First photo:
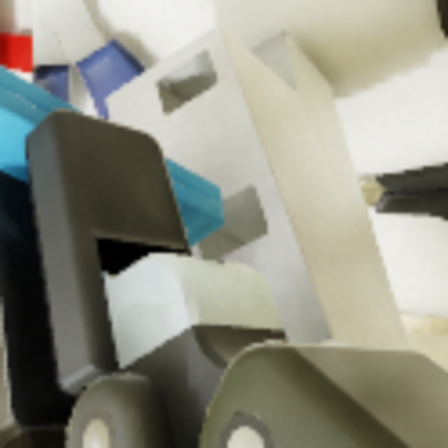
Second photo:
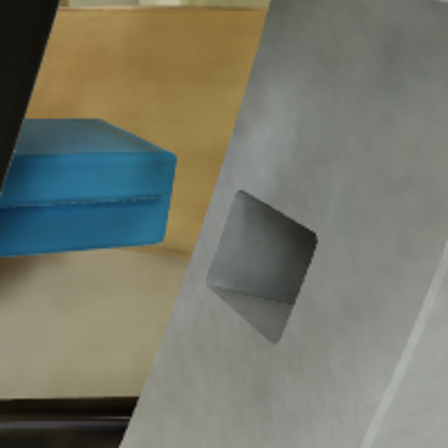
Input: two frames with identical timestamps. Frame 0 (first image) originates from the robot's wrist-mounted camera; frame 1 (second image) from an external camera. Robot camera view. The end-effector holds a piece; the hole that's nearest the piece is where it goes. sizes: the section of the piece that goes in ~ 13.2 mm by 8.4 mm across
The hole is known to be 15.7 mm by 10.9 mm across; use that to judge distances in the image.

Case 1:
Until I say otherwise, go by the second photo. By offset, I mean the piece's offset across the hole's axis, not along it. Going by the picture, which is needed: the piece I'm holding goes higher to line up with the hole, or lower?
lower
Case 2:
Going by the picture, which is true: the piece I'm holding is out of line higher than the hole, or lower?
higher
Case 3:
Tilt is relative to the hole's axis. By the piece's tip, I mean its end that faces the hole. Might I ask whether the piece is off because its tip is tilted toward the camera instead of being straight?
No
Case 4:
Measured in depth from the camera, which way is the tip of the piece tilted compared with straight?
Away from the camera
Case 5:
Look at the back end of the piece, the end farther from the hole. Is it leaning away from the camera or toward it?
Toward it
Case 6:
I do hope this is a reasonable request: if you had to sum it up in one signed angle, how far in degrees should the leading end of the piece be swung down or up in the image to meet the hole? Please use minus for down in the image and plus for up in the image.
-13.2°
